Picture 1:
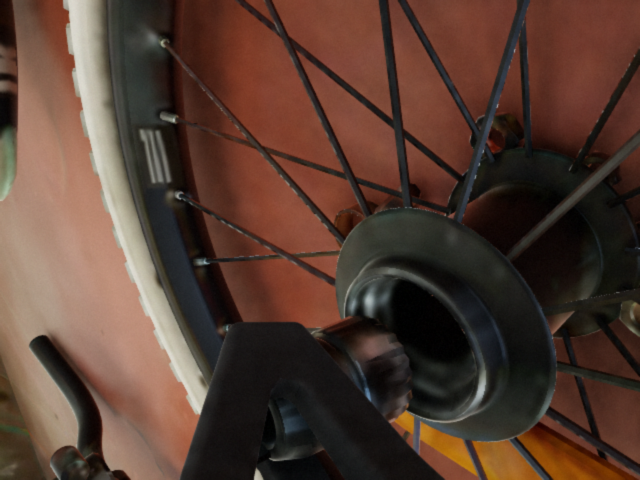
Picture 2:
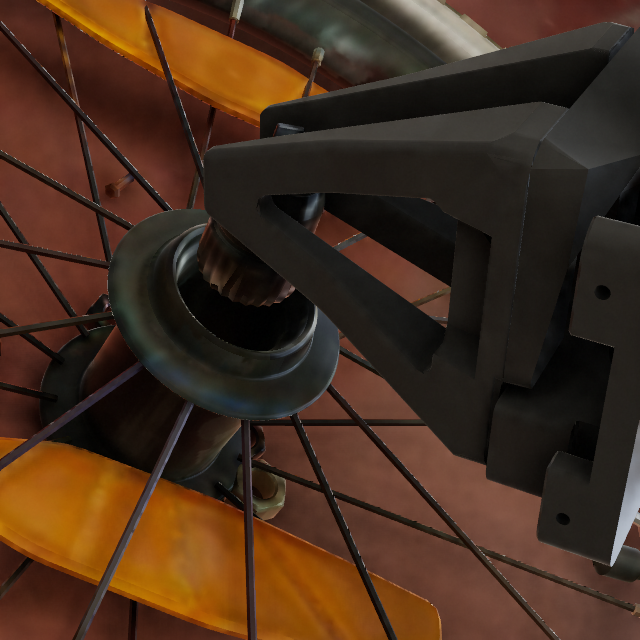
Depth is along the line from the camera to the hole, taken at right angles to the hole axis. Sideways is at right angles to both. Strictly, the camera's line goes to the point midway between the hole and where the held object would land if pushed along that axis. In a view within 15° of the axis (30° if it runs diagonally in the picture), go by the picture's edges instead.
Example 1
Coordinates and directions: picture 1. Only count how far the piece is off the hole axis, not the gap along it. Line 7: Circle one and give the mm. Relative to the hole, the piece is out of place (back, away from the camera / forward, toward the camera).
Back, away from the camera, 3.1 mm

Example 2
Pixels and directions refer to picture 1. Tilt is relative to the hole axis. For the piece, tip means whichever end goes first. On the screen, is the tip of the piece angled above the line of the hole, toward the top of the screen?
No

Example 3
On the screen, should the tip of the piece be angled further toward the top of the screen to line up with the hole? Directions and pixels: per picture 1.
Yes

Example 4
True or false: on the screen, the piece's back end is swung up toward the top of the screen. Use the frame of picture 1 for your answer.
True
